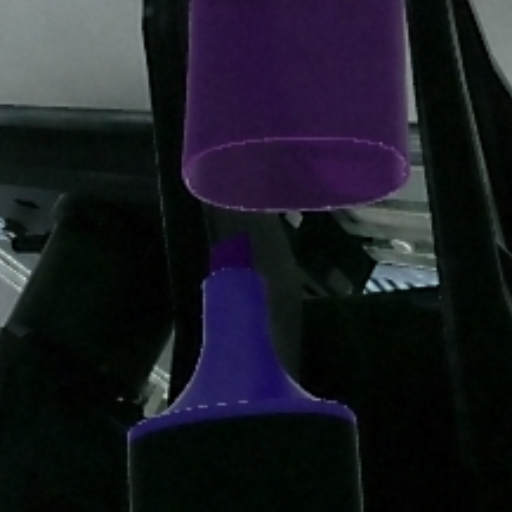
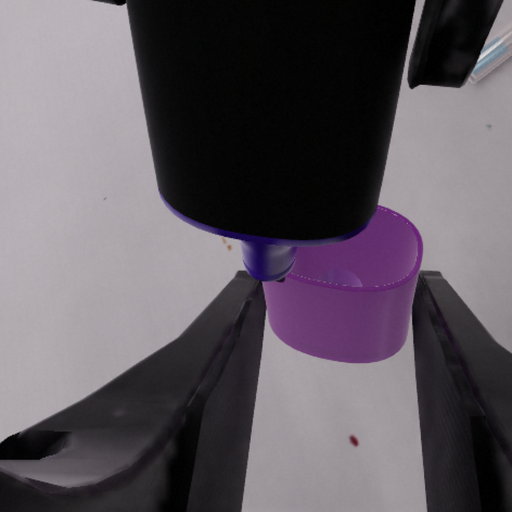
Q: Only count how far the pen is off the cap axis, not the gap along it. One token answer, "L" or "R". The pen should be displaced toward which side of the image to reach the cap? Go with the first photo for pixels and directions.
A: R
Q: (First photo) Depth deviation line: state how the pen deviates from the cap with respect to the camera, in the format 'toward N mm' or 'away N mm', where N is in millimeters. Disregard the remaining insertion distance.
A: away 10.2 mm
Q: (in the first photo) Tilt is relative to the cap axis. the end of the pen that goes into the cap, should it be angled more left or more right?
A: right
